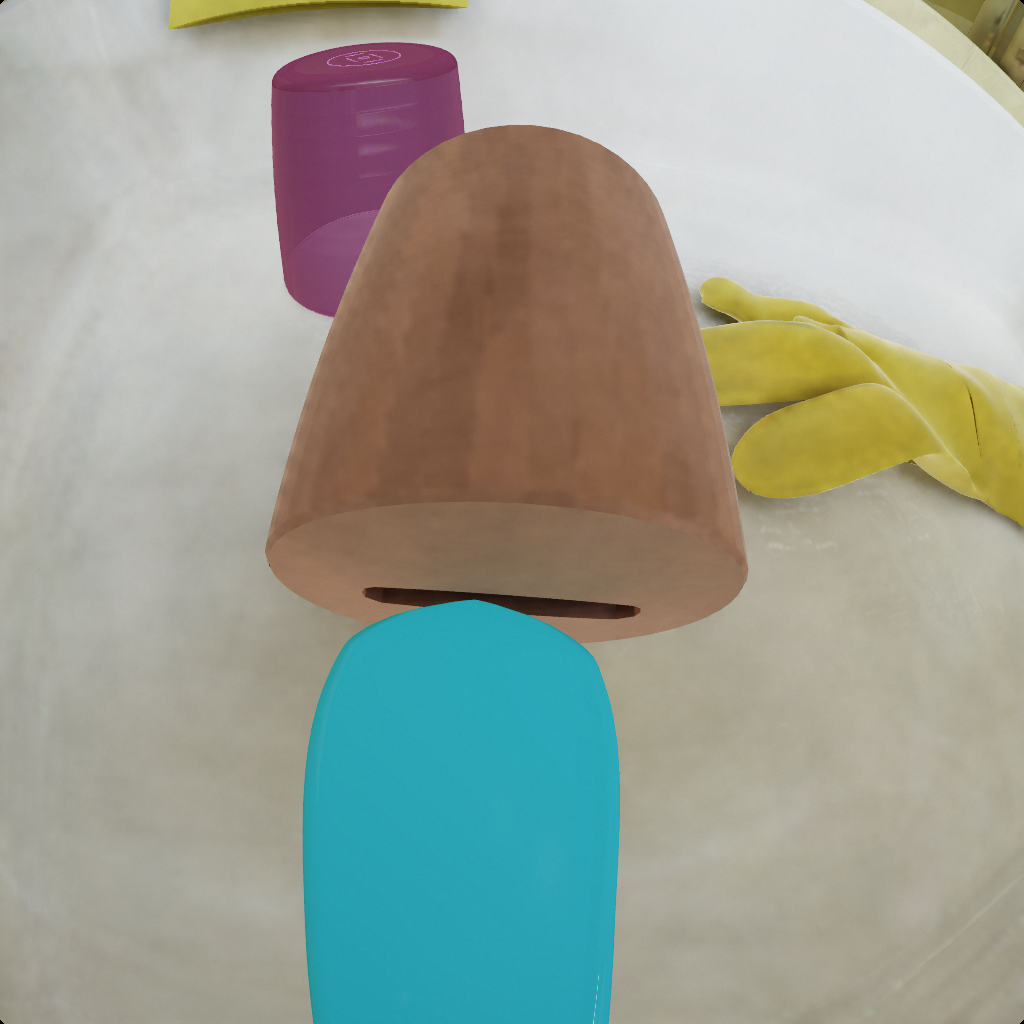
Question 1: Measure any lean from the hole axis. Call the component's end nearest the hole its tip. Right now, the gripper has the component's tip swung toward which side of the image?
Left
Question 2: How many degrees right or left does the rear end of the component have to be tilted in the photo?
2° left.
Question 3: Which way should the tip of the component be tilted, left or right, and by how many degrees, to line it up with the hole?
Right, 2 degrees
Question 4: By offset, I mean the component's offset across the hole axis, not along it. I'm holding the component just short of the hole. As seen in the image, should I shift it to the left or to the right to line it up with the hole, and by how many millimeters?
To the right, 3 mm
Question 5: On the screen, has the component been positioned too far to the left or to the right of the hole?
It has been positioned too far to the left.
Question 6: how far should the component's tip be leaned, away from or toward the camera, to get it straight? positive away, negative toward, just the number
-16°
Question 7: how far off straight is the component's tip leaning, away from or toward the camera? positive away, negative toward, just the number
+16°
